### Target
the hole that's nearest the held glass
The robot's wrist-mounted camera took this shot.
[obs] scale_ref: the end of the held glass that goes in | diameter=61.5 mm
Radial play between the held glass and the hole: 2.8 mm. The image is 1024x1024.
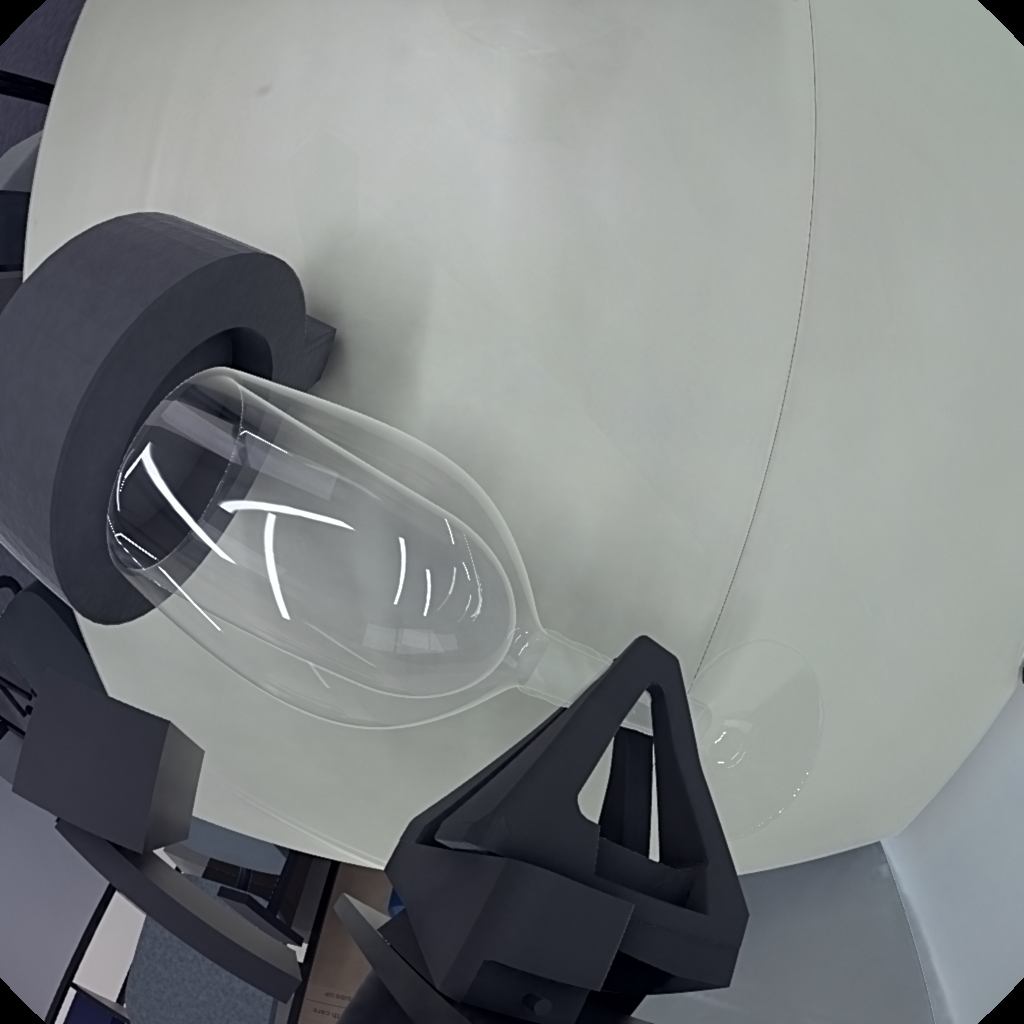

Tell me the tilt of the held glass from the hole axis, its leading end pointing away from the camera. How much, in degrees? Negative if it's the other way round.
-1
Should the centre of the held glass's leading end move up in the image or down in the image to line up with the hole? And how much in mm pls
7.8 mm up
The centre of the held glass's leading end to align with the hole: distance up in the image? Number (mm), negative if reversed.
+7.8
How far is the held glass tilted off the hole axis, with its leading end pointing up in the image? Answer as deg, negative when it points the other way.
0
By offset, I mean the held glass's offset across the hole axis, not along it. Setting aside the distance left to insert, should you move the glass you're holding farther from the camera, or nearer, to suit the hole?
Farther
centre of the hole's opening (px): (201, 449)
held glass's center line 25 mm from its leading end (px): (260, 521)
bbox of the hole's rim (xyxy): [113, 326, 272, 564]
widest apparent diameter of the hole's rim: 262 px
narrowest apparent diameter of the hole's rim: 115 px
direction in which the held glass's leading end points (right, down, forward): [-0.87, -0.46, -0.18]
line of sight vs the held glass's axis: 63 degrees
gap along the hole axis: 0.9 mm
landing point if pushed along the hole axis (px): (178, 472)
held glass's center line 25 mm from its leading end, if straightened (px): (259, 521)
